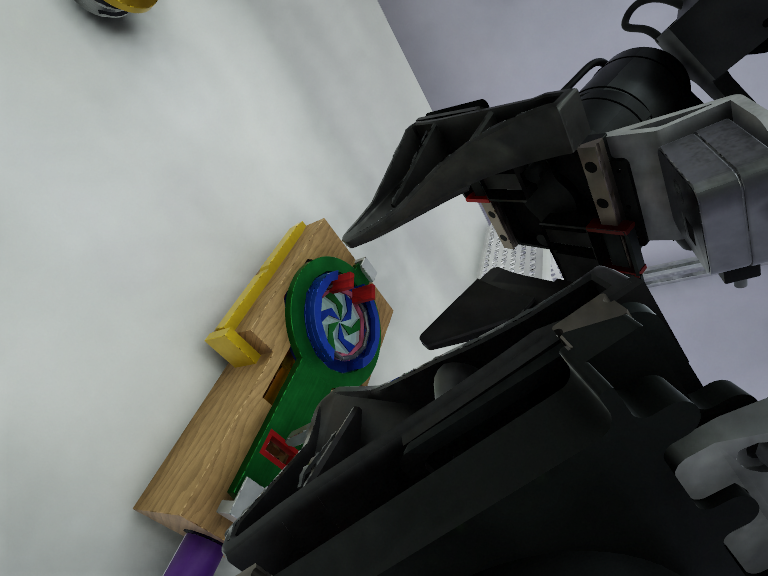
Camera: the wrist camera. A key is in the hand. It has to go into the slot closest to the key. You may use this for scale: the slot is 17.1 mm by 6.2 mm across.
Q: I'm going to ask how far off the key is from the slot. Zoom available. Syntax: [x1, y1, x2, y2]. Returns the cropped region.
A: [230, 400, 330, 500]
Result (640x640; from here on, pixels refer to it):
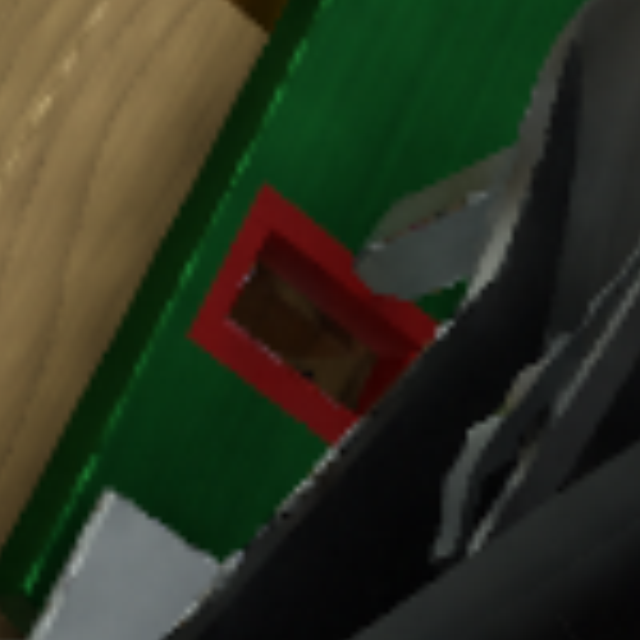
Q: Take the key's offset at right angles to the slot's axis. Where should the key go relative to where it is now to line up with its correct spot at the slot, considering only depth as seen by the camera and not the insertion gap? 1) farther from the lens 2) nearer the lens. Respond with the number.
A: 1
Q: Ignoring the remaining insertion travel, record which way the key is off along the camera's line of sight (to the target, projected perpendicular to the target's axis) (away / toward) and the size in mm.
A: Toward, 3.0 mm
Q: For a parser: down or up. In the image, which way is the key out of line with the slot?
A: up
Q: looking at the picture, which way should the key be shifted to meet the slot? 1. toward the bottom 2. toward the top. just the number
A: 1
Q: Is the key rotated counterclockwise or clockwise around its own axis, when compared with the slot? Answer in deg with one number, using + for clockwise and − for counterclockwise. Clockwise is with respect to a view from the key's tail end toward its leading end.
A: 16
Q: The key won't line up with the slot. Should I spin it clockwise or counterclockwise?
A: Spin it 16° counterclockwise.
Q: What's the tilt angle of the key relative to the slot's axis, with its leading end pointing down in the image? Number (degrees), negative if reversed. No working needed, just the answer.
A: 15
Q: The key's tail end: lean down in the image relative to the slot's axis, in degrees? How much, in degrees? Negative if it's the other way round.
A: -15
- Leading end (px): (417, 322)
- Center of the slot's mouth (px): (327, 337)
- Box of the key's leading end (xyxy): [340, 233, 491, 411]
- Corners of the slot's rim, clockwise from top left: (271, 235), (419, 353), (383, 436), (230, 319)
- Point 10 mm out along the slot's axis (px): (421, 336)
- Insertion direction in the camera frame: [-0.81, 0.22, 0.54]
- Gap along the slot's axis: 12.7 mm
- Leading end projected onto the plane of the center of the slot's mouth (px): (297, 323)
